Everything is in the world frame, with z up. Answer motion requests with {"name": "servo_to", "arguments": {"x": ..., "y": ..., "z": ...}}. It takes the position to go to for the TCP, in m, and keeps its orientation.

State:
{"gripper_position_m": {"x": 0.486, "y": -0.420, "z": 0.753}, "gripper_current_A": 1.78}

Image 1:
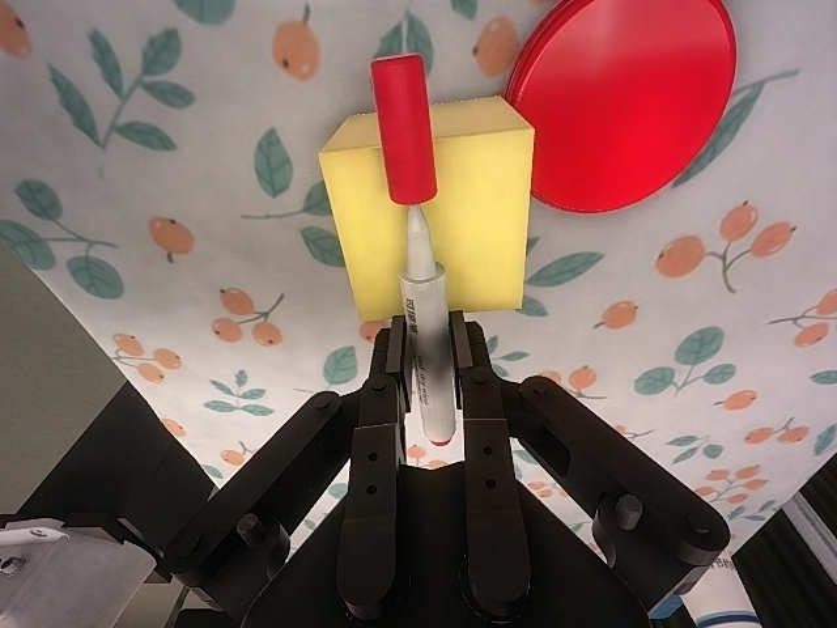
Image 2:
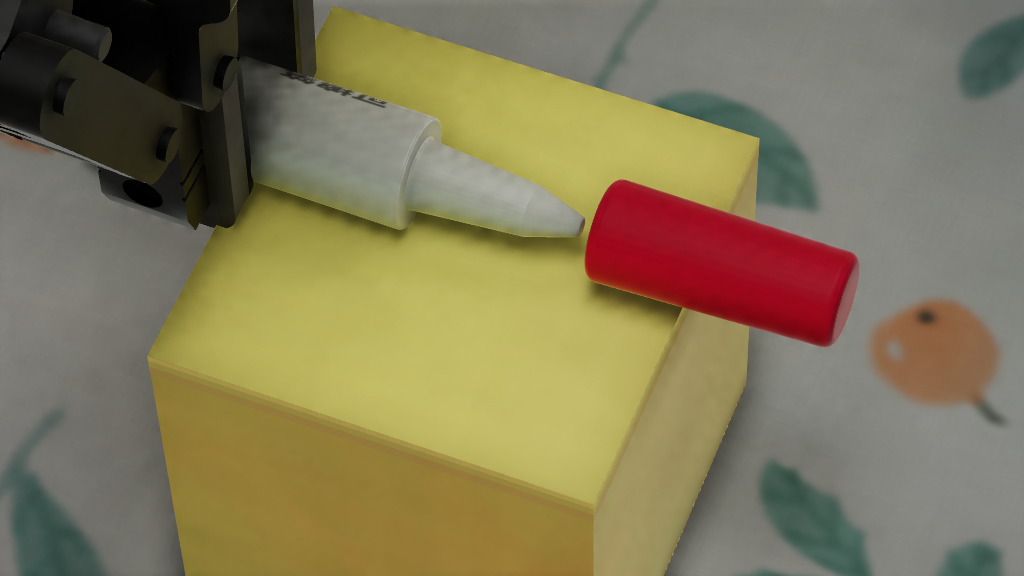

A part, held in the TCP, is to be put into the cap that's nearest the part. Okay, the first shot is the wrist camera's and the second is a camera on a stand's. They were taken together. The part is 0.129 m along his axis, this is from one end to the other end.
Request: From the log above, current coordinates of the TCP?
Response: {"x": 0.486, "y": -0.420, "z": 0.753}
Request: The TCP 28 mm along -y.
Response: {"name": "servo_to", "arguments": {"x": 0.486, "y": -0.448, "z": 0.753}}
